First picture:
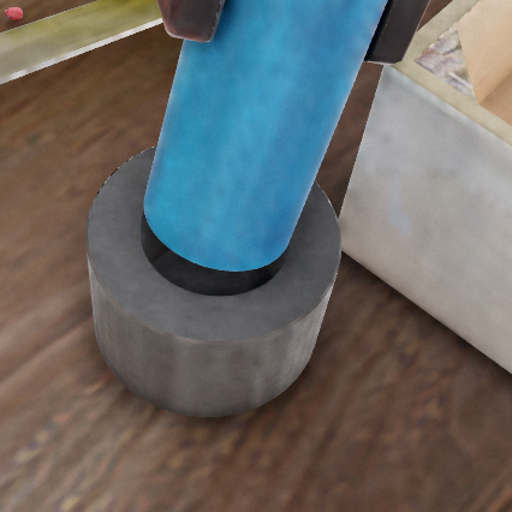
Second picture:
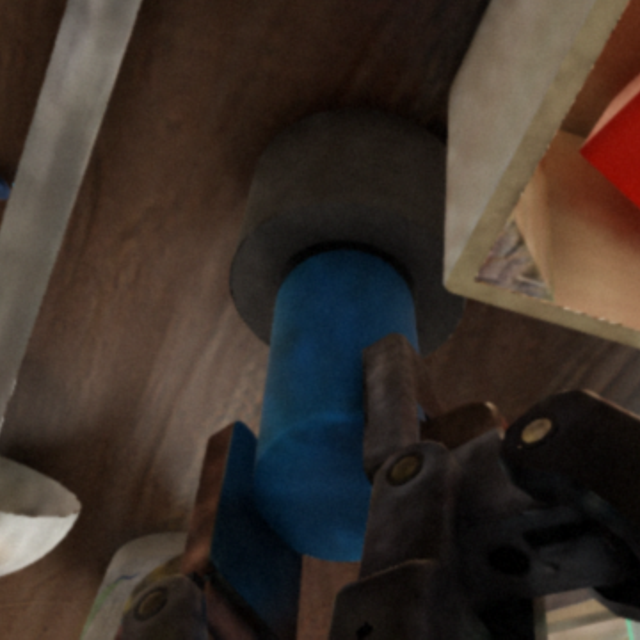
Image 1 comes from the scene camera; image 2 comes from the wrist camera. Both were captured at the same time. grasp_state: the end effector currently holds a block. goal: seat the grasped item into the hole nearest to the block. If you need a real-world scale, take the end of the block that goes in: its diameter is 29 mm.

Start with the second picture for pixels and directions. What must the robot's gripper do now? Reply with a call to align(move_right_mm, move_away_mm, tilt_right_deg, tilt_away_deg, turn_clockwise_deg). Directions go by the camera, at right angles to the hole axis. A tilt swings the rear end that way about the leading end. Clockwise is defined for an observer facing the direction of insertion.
align(0.0, -0.3, -4, 15, 0)
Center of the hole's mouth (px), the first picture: [217, 231]
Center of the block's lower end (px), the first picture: [217, 218]
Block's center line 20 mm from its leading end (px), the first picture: [244, 138]
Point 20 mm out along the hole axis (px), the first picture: [223, 167]
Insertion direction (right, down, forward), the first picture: [-0.17, 0.55, 0.82]
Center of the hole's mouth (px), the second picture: [346, 294]
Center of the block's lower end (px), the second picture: [344, 310]
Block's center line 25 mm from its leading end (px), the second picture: [344, 376]
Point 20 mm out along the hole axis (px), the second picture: [337, 363]
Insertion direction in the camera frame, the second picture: [0.10, -0.65, 0.75]
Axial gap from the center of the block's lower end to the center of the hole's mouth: 0.47 cm
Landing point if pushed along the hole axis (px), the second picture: [346, 295]
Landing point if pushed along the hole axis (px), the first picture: [216, 232]
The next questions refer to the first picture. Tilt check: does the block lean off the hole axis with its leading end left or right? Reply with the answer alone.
Left
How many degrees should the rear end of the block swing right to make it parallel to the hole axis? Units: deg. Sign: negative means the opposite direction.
-9
